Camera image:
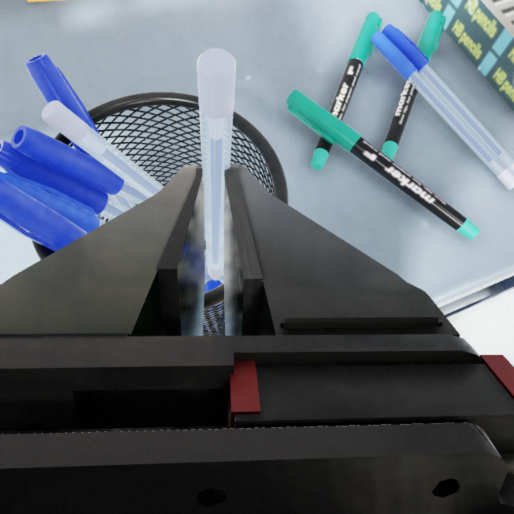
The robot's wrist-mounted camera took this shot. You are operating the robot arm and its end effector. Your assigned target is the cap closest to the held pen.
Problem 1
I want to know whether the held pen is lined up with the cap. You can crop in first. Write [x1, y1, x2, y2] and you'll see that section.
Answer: [160, 250, 260, 350]
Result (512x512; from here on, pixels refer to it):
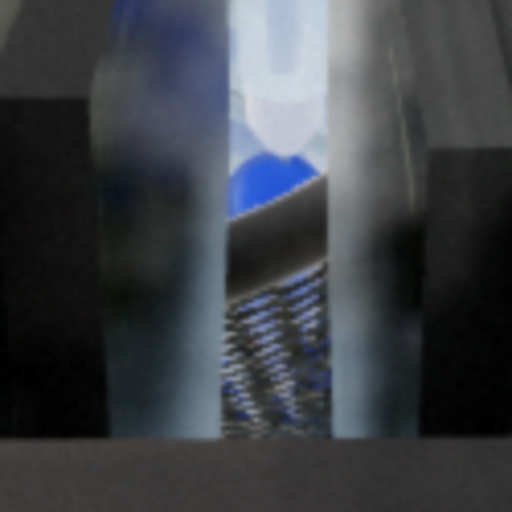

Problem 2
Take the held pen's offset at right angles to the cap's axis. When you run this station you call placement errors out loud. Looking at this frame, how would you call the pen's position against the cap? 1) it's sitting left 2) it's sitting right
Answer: 2

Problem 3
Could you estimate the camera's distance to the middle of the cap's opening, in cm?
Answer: 20.2 cm

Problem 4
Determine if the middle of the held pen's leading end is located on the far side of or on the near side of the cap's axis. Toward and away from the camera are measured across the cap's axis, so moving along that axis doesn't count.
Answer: Far side

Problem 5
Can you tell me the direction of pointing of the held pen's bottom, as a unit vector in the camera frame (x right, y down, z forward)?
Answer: [-0.09, 0.38, 0.92]

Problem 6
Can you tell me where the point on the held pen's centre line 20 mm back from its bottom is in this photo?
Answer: (285, 81)

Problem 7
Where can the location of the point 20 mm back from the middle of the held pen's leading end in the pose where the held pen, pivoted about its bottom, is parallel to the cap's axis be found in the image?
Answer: (284, 80)

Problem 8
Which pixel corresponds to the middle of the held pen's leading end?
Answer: (284, 162)

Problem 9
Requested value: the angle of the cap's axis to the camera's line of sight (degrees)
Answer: 18
